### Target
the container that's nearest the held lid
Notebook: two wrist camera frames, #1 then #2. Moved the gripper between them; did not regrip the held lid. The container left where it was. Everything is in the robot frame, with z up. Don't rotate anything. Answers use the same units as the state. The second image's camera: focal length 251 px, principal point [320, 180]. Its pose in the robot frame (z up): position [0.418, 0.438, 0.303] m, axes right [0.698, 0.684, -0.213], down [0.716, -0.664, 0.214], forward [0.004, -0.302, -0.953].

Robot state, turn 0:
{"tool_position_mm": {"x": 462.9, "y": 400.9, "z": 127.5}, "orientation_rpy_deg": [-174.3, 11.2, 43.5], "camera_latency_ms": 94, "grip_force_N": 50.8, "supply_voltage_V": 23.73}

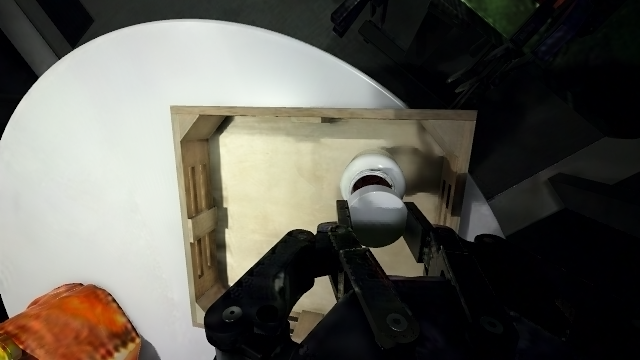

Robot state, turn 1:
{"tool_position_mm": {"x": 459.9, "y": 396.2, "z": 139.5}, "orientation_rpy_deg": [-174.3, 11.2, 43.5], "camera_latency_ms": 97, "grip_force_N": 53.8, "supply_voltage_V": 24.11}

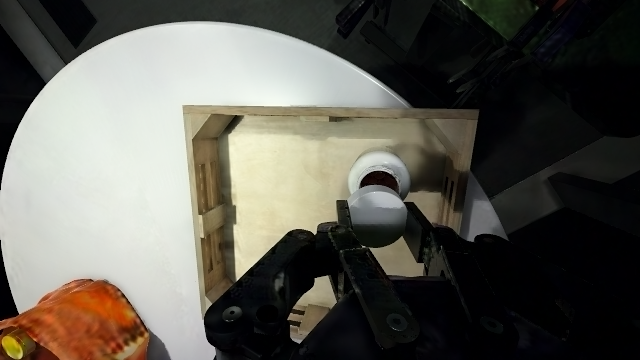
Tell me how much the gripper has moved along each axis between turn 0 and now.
{"x": -3.0, "y": -4.7, "z": 12.0}

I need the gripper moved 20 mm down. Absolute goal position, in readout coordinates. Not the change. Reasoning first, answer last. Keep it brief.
Now at {"x": 459.9, "y": 396.2, "z": 139.5}
Move by {"x": 0.0, "y": 0.0, "z": -20.0}
x: 459.9 + 0.0 = 459.9
y: 396.2 + 0.0 = 396.2
z: 139.5 - 20.0 = 119.5
So: {"x": 459.9, "y": 396.2, "z": 119.5}
